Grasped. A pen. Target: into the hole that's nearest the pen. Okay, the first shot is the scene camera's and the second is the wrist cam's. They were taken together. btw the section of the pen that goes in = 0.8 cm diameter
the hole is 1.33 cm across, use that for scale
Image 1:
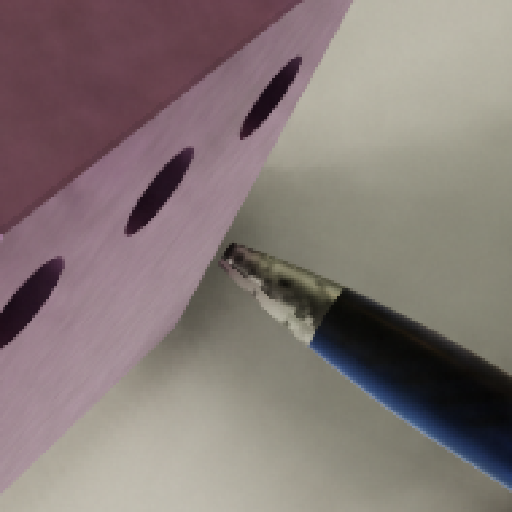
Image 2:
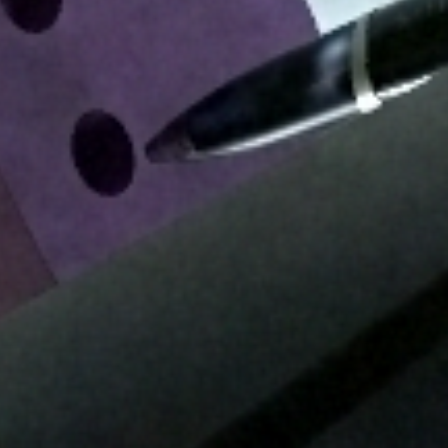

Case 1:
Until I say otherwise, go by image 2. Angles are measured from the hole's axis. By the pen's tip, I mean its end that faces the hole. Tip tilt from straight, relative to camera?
6° away from the camera.

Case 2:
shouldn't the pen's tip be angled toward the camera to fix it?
yes

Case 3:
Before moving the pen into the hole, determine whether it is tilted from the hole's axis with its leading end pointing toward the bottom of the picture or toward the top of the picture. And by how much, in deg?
Down, 3°

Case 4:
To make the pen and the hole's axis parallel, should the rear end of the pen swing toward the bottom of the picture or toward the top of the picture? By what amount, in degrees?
Down, 3°
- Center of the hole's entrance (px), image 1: [159, 192]
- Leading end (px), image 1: [225, 253]
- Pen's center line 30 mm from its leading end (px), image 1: [437, 386]
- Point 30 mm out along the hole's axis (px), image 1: [351, 345]
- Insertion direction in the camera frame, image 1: [-0.77, -0.63, 0.05]
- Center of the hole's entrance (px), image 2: [103, 152]
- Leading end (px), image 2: [152, 152]
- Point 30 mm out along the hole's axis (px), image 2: [233, 113]
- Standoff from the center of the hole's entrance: 11 mm
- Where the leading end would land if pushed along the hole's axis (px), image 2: [106, 165]
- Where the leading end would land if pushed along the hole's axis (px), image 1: [152, 195]

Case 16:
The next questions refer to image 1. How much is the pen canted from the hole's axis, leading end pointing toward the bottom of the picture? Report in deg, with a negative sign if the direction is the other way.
6

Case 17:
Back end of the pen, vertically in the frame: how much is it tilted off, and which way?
6°, up
